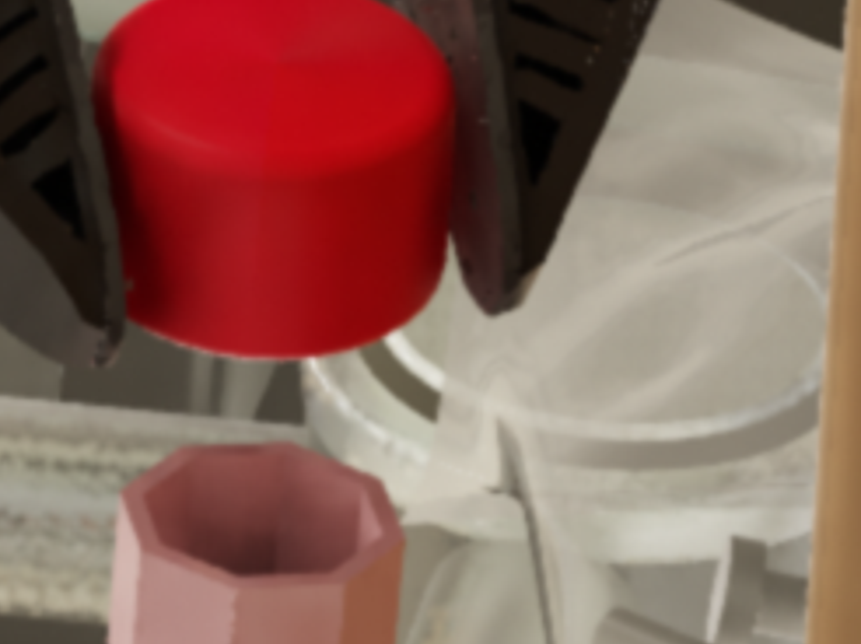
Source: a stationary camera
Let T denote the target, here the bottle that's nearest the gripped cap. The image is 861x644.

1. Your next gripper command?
Tilt the gripped cap's top 4° to the far side, pivoting on its leading end. Shift the gripped cap 1.7 mm right and 2.8 mm to the near side. Then push it straight on.
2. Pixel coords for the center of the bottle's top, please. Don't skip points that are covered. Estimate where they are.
(264, 514)
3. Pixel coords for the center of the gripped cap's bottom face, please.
(259, 264)
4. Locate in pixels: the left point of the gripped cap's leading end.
(74, 249)
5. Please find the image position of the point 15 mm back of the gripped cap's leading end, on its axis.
(275, 70)
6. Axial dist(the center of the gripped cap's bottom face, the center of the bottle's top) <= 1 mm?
no
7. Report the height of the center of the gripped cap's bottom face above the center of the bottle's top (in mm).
17.1 mm
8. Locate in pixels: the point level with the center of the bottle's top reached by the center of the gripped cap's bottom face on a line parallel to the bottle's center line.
(241, 489)
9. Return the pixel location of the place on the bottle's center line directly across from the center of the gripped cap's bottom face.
(283, 288)
